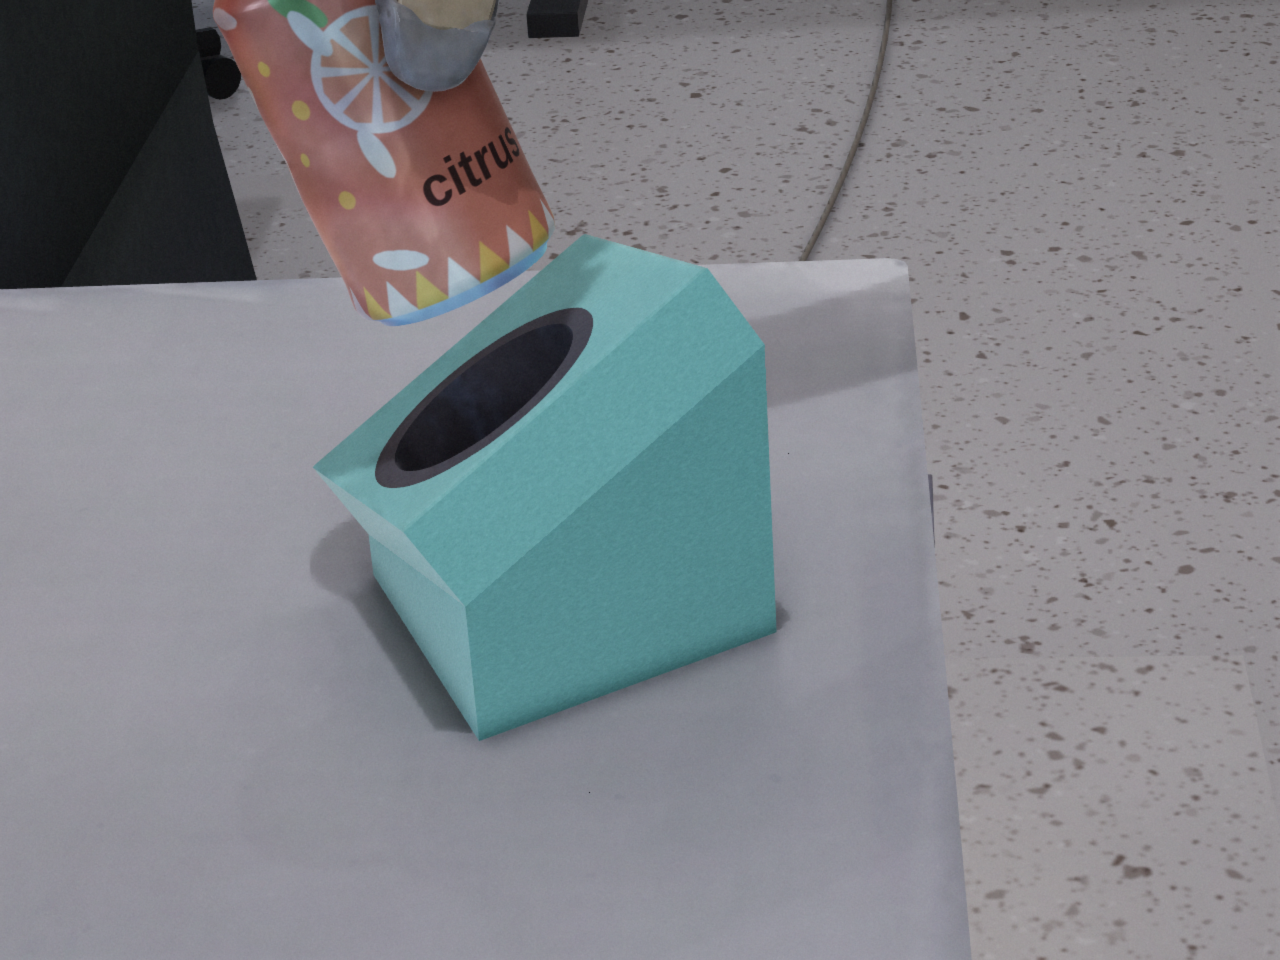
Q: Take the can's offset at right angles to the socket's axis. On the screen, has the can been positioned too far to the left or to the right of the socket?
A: It has been positioned too far to the right.
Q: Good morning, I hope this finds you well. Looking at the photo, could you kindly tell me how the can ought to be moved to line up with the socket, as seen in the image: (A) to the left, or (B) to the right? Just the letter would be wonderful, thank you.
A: A
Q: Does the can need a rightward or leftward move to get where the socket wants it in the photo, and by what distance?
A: Leftward, 17 mm
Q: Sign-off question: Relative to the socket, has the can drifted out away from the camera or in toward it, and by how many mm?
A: Out away from the camera, 7 mm
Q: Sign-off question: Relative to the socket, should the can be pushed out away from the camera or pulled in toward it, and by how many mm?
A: In toward the camera, 7 mm
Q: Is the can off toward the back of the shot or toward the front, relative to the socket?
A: Toward the back
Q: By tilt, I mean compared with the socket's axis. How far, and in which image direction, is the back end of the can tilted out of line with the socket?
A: 13° to the right
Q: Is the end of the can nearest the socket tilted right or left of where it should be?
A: left
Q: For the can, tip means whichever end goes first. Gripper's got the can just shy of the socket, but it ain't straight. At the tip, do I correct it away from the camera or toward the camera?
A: Away
